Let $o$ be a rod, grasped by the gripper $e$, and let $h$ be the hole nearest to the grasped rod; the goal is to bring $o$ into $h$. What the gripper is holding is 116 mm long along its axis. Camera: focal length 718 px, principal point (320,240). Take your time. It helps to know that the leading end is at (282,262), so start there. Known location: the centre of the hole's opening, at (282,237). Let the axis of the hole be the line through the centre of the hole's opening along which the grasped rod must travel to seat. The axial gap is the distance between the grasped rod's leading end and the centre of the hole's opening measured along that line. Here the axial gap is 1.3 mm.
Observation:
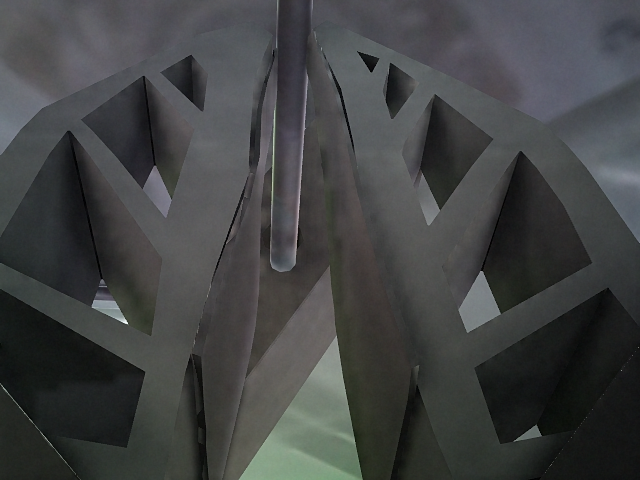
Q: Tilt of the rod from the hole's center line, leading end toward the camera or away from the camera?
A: Toward
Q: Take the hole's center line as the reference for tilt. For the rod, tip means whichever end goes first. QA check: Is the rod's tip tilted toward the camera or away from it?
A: The tip is tilted 6.6° toward the camera.
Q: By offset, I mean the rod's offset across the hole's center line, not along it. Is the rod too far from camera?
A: No
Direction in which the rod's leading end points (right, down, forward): [-0.07, 0.69, 0.72]
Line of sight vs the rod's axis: 41.7°
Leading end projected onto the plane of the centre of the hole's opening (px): (282,266)
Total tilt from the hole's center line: 6.6°
